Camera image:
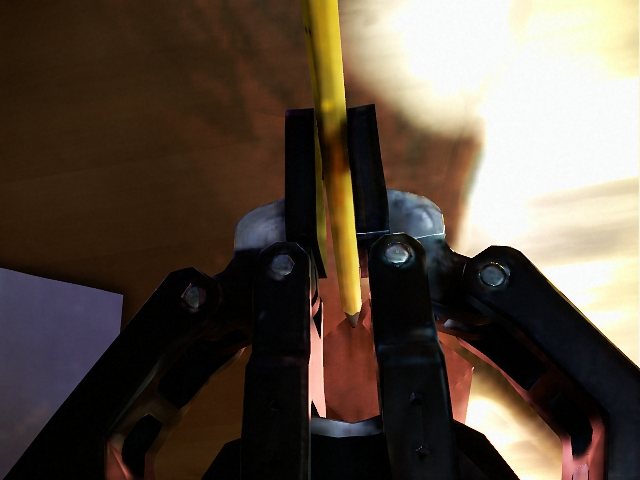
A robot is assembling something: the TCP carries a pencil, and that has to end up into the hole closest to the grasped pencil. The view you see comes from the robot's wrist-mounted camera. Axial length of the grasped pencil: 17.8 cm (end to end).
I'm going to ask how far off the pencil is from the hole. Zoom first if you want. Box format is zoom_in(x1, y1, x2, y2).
zoom_in(290, 250, 410, 370)
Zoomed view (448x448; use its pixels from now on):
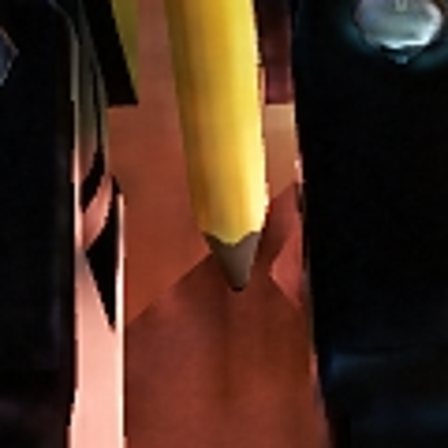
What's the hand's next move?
Tilt the pencil's back end 4.9 degrees to the far side, pivoting on its leading end. Shift the pencil 9.6 mm right and 1.9 mm to the far side. Then slide it straight in.
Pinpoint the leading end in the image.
x=237, y=286
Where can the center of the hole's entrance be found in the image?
x=328, y=268
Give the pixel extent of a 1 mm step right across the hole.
9.5
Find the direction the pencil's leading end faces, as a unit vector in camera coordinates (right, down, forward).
[0.10, 0.59, 0.80]
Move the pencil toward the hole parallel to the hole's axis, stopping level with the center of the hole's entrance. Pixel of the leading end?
x=238, y=292
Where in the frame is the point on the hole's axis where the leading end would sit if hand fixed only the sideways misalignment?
x=327, y=261
